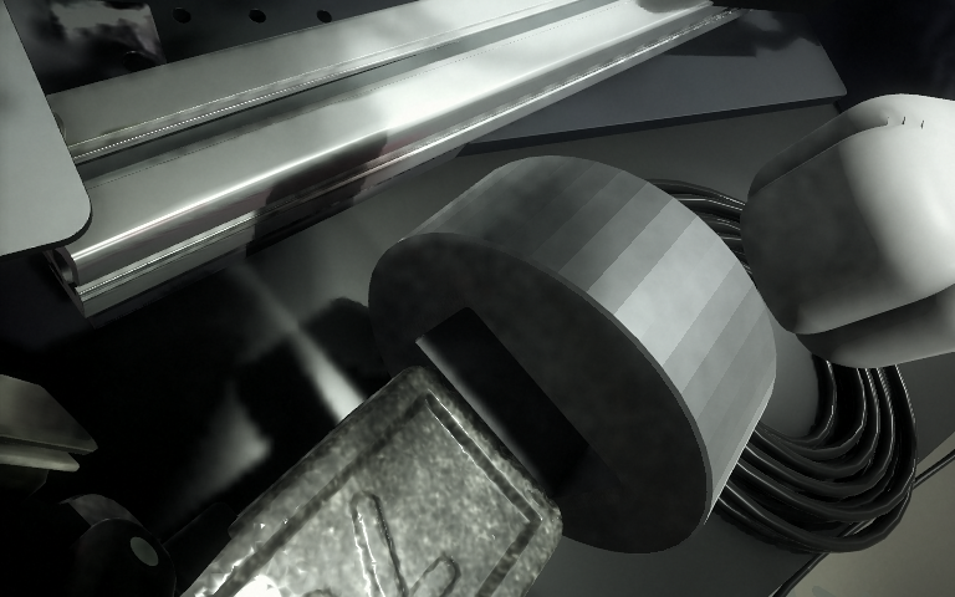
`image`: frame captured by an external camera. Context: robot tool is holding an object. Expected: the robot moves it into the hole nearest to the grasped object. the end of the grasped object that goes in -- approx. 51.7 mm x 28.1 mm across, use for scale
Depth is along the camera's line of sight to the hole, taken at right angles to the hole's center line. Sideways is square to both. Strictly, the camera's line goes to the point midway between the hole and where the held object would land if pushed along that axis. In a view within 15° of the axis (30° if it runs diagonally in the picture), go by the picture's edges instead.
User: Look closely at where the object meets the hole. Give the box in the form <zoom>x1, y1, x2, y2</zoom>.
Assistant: <zoom>200, 87, 710, 597</zoom>
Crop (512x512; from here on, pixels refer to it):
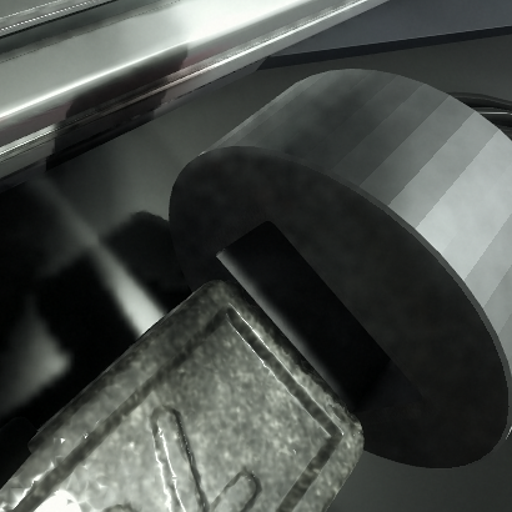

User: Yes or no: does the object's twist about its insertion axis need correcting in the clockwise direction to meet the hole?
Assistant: Yes

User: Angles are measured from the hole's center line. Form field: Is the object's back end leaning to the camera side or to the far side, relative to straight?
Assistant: The back end leans 7° to the camera side.

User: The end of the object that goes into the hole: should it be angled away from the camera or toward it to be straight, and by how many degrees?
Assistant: Toward the camera, 7°

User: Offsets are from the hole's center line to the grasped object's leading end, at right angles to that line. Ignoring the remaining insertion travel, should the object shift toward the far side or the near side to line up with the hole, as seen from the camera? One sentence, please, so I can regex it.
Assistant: It should shift toward the near side.

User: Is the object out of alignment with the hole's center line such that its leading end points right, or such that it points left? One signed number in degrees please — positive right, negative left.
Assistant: -1

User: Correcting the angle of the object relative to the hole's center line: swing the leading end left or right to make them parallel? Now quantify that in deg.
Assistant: 1° right

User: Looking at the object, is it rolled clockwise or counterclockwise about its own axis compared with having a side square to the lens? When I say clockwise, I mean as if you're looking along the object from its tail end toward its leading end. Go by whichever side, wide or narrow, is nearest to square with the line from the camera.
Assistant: Clockwise
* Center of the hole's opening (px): [313, 323]
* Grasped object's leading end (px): [272, 362]
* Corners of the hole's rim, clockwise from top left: [215, 254], [266, 215], [428, 401], [352, 412]
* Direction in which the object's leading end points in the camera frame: [0.56, -0.51, 0.66]
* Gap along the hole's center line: 8.4 mm
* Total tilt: 7°
